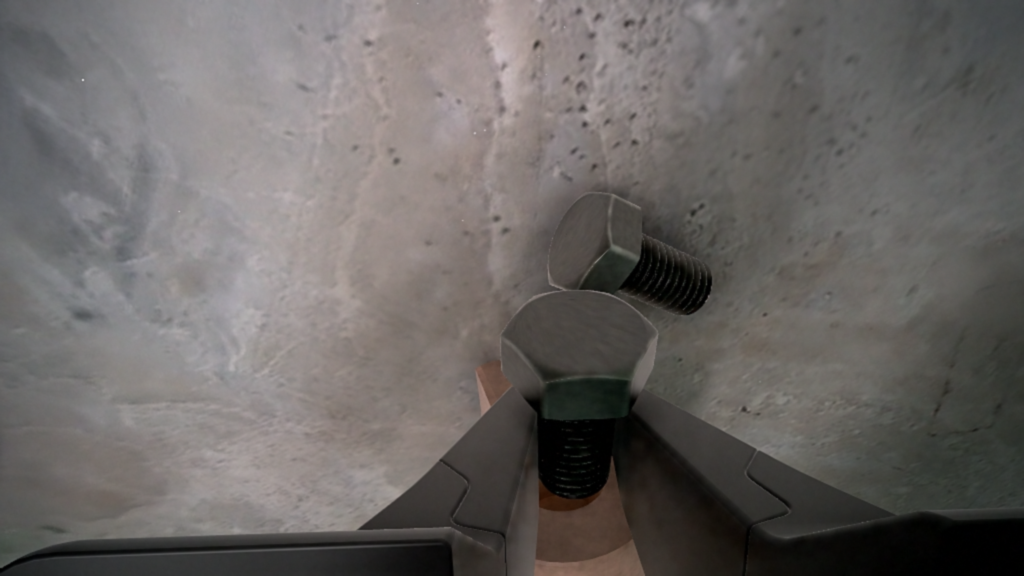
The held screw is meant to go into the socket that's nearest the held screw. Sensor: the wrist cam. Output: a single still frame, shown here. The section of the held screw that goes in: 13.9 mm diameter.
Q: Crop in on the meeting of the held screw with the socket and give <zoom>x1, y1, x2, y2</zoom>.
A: <zoom>400, 196, 780, 576</zoom>
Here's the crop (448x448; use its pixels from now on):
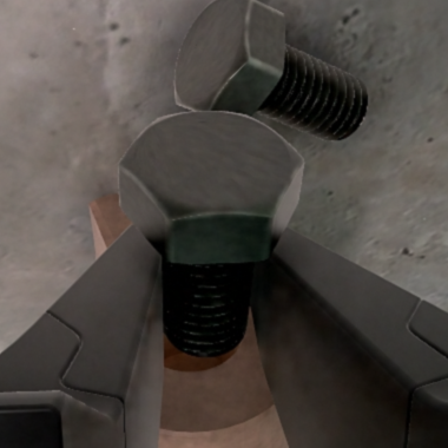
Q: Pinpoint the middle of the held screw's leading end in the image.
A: (204, 324)
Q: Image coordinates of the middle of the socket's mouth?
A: (189, 324)
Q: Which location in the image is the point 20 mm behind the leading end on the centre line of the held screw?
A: (209, 232)
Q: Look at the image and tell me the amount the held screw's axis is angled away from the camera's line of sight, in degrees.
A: 39
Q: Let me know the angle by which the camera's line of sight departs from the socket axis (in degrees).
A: 39
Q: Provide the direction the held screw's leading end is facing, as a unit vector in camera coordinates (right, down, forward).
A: [0.02, 0.82, 0.57]
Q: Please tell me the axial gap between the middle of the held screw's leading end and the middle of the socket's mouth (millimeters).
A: 12
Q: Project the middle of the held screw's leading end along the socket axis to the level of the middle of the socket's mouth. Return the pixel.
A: (205, 373)
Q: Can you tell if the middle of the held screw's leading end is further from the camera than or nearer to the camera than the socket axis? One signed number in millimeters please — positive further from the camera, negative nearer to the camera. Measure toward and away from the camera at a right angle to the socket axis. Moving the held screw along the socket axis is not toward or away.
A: -10
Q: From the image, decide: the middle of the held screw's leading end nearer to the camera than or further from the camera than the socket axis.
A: nearer
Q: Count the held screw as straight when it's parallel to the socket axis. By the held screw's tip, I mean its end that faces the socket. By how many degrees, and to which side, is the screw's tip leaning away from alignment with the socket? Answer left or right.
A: 3 degrees, left
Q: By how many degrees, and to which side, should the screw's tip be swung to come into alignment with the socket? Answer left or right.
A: 3 degrees, right
